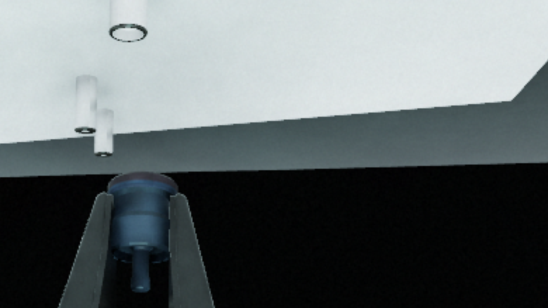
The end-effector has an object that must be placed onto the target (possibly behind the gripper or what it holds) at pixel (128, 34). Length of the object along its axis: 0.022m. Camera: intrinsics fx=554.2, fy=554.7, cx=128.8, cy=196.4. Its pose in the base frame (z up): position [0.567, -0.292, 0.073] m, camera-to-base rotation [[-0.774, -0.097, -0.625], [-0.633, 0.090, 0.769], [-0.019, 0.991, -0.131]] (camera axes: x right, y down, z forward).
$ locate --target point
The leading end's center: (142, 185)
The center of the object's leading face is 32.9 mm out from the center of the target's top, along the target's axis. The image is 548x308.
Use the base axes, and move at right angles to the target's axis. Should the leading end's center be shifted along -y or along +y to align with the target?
+y

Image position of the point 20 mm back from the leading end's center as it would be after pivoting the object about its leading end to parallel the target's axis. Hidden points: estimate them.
(141, 284)

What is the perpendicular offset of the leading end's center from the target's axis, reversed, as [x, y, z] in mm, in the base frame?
[1.8, 3.5, 0.0]

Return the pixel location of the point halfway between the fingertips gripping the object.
(145, 211)

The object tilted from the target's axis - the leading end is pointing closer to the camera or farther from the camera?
farther

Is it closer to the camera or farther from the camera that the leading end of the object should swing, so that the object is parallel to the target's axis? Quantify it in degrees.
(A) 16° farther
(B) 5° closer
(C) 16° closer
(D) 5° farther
C

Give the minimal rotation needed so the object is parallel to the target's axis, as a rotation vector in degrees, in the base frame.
[-12, -10, 0]

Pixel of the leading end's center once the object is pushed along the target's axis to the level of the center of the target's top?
(145, 31)

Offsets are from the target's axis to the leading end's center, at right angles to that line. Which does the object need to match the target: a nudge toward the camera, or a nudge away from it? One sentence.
It needs a nudge away from the camera.

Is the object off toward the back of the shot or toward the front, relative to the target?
Toward the front

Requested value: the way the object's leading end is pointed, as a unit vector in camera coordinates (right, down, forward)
[0.03, -0.92, 0.39]

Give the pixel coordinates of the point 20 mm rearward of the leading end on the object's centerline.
(140, 281)

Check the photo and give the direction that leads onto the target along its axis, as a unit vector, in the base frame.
[0.00, 0.00, -1.00]

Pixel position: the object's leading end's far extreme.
(141, 199)
